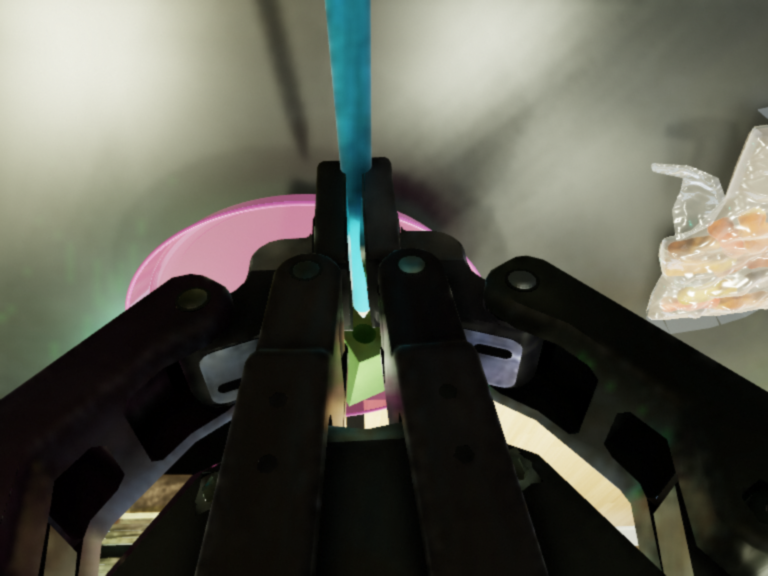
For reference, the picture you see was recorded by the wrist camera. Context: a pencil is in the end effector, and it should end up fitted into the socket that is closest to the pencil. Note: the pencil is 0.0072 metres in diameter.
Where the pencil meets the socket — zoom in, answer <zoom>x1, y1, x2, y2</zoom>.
<zoom>290, 260, 430, 400</zoom>
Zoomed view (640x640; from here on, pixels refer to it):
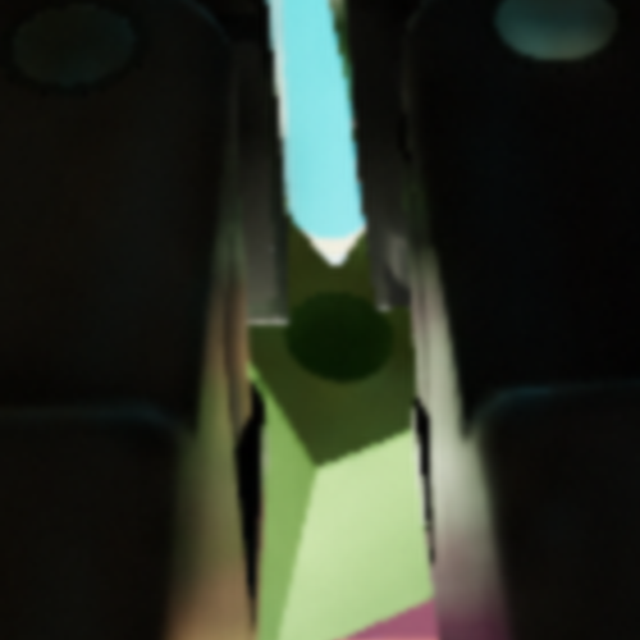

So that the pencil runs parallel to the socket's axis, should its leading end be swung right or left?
Left

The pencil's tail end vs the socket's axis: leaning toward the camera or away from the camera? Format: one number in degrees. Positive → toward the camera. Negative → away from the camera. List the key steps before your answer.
If it were straight, the pencil would be seen about 38° from end-on
It's seen about 20° from end-on
Its tail end leans 38 - 20 = 18° toward the camera, so its leading end points away from the camera
So: 18

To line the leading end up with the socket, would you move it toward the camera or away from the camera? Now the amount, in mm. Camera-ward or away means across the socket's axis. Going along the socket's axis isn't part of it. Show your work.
Leading end at (335,259), socket at (339,336)
Gap along the axis ≈ 15.2 mm
Pushed straight in, it lands at (313,359)
Its miss has a component of 28.1 px toward the camera
Scale that way ≈ 8.81 px/mm
Offset = 28.1 / 8.81 = 3.2 mm
So: 3.2 mm away
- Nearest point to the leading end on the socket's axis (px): (362,236)
